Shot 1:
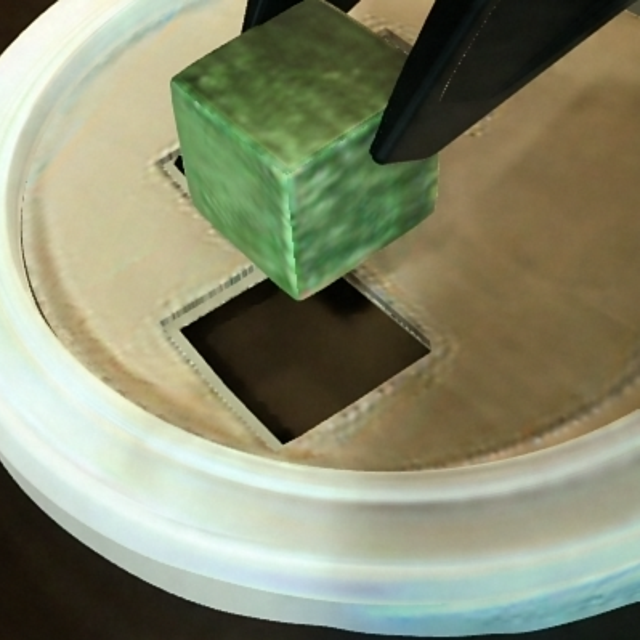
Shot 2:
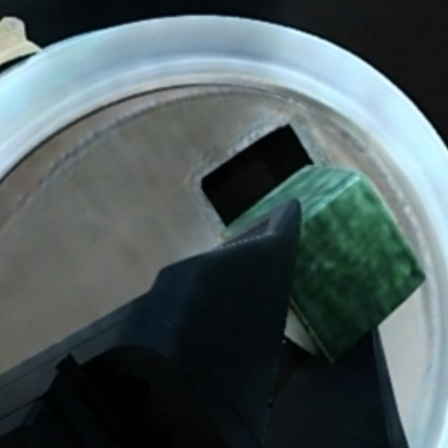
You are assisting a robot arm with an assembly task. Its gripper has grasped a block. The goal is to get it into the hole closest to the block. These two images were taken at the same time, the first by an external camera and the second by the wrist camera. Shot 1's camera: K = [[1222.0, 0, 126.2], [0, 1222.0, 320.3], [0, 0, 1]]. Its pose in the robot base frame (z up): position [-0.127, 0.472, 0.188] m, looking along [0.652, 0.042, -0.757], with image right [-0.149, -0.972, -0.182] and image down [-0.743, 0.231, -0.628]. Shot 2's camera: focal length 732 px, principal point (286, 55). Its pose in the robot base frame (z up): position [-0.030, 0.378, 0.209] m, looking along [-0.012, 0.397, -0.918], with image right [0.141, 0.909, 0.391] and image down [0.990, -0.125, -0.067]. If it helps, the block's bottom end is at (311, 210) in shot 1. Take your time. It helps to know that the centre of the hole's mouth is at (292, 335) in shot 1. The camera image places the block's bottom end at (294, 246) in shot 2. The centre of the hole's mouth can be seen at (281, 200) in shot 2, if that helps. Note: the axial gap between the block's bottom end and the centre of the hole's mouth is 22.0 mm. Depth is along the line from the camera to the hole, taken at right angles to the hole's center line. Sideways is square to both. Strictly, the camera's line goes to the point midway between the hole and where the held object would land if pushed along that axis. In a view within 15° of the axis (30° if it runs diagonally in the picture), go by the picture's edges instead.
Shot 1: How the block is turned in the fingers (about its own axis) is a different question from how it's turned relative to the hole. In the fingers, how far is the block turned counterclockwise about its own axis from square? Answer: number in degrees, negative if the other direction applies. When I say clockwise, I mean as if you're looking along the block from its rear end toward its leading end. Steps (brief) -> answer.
Across its leading end, its midline runs from (241, 255) to (378, 167)
Square in the fingers, that would run from (241, 256) to (378, 167)
So it's rolled about 0°
Answer: 0
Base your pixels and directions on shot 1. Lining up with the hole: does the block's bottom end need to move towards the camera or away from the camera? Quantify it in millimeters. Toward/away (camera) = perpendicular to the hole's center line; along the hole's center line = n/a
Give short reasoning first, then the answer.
Shot 1: leading end at (311, 210), hole at (292, 335)
Shot 2: leading end at (294, 246), hole at (281, 200)
Let g be the gap along the axis, d the offset away from shot 1's camera, and s the offset to the right in shot 1
s ≈ 5.6 mm
In shot 1 it looks 20.3 mm out along the axis: 0.62 g + 0.78 d - 0.02 s = 20.3
In shot 2 it looks 9.9 mm across the axis (down is positive): 0.95 d + 0.3 s = 9.9
Solving: g = 22.0 mm, d = 8.7 mm
Answer: Towards, 8.7 mm
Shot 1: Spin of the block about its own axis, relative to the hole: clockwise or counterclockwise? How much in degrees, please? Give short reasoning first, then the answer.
Across its leading end, its midline runs from (241, 255) to (378, 167)
Matched to the hole, that would run from (240, 255) to (380, 168)
So it's rolled about 1° counterclockwise
Answer: Counterclockwise, 1°
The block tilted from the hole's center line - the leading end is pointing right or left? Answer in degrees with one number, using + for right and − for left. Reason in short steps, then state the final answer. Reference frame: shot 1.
Leading end at (311, 210)
20 mm back along its center line: (304, 122)
If it were straight, that would be at (302, 120)
The difference has a component of 1.5 px right
At about 6.55 px/mm, that's 1.5 / 6.55 = 0.2 mm
Its rear end leans asin(0.2 / 20) = 1° that way, so its leading end points left
Answer: -1
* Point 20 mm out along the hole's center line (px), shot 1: (282, 260)
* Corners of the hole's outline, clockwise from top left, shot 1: (155, 325), (305, 231), (438, 347), (276, 456)
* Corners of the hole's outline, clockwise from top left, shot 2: (196, 181), (296, 111), (358, 217), (265, 292)
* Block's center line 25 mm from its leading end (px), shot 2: (339, 263)
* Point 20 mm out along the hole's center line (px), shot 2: (311, 209)
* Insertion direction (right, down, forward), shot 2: [-0.39, 0.07, 0.92]
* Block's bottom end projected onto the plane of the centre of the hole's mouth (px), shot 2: (262, 232)
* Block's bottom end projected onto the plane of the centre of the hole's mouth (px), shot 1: (319, 295)
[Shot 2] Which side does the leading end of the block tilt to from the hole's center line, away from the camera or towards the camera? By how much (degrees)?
Away, 1°
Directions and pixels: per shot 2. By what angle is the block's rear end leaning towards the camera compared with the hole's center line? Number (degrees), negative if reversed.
1
